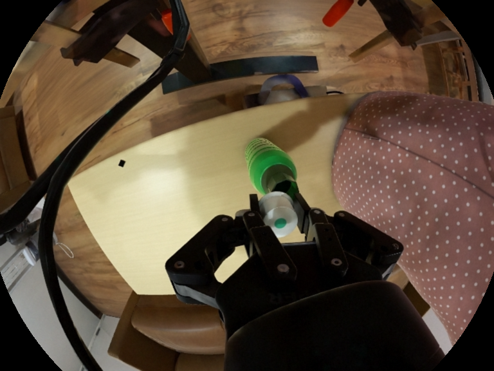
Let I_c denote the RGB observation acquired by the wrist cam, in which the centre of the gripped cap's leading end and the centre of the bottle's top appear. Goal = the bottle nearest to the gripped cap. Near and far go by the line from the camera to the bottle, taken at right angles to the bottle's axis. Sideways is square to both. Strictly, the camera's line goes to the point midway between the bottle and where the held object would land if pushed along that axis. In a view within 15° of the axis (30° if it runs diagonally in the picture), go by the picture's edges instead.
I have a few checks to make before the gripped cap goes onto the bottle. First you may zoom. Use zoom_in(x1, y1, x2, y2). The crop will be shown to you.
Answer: zoom_in(220, 160, 330, 270)
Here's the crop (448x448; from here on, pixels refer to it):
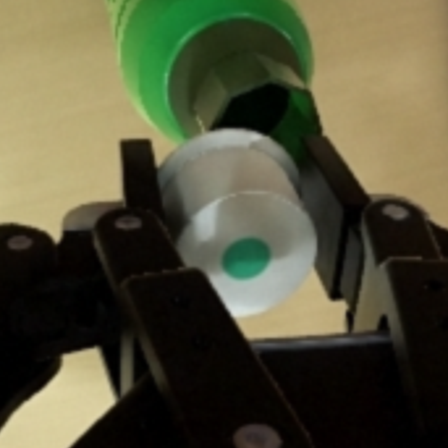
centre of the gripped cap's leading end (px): (223, 200)
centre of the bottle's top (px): (266, 134)
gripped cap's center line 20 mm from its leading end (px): (243, 249)
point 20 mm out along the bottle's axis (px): (289, 171)
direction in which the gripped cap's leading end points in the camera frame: [-0.06, -0.38, 0.92]
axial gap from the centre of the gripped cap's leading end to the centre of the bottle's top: 14.7 mm
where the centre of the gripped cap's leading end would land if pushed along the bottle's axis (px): (211, 171)
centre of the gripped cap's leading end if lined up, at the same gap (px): (282, 161)
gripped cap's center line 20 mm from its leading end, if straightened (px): (243, 248)
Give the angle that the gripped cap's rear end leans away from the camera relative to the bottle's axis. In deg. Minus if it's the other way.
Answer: 1
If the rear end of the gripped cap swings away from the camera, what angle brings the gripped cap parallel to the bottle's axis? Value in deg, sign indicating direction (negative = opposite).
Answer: -1
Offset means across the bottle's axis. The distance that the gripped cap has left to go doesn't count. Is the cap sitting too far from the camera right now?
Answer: Yes
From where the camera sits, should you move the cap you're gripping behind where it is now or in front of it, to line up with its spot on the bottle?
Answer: In front
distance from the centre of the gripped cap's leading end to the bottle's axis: 15.9 mm
